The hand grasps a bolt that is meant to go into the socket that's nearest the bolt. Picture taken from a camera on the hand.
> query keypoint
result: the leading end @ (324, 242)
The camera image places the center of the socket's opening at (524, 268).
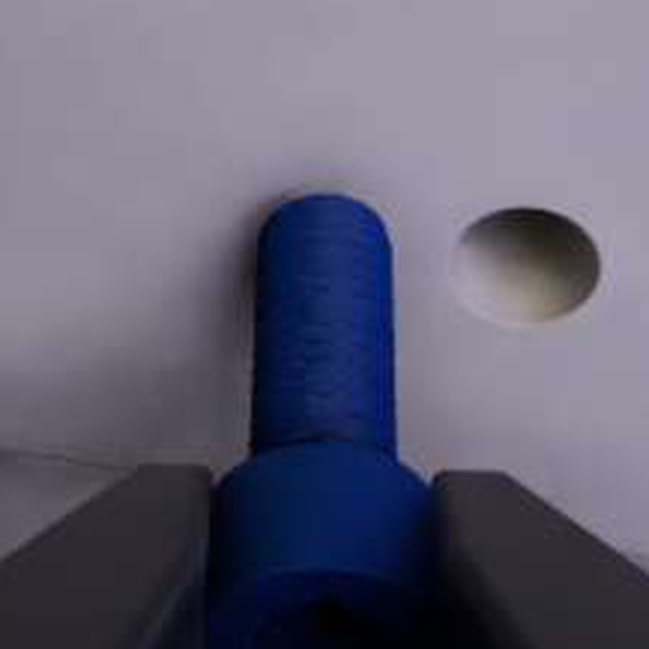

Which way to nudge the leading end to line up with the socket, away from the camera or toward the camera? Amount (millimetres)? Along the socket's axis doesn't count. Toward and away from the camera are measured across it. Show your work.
Leading end at (324, 242), socket at (524, 268)
Gap along the axis ≈ 1.9 mm
Pushed straight in, it lands at (327, 222)
Its miss has a component of 33.5 px toward the camera
Scale that way ≈ 12.94 px/mm
Offset = 33.5 / 12.94 = 2.6 mm
Answer: 2.6 mm away

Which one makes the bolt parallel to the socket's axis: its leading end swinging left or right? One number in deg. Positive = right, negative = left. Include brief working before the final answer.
Leading end at (324, 242)
20 mm back along its center line: (322, 510)
If it were straight, that would be at (295, 478)
The difference has a component of 27.2 px right
At about 19.0 px/mm, that's 27.2 / 19.0 = 1.4 mm
Its tail end leans asin(1.4 / 20) = 4° that way, so its leading end points left
Answer: 4

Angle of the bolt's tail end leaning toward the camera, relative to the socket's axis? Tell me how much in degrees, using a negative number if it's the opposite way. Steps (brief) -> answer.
Leading end at (324, 242)
20 mm back along its center line: (322, 510)
If it were straight, that would be at (295, 478)
The difference has a component of 32.9 px away from the camera
At about 13.75 px/mm, that's 32.9 / 13.75 = 2.4 mm
Its tail end leans asin(2.4 / 20) = 7° that way, so its leading end points toward the camera
Answer: -7
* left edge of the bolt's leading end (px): (256, 241)
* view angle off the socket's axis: 39°
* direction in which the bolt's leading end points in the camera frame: [0.01, -0.65, 0.76]
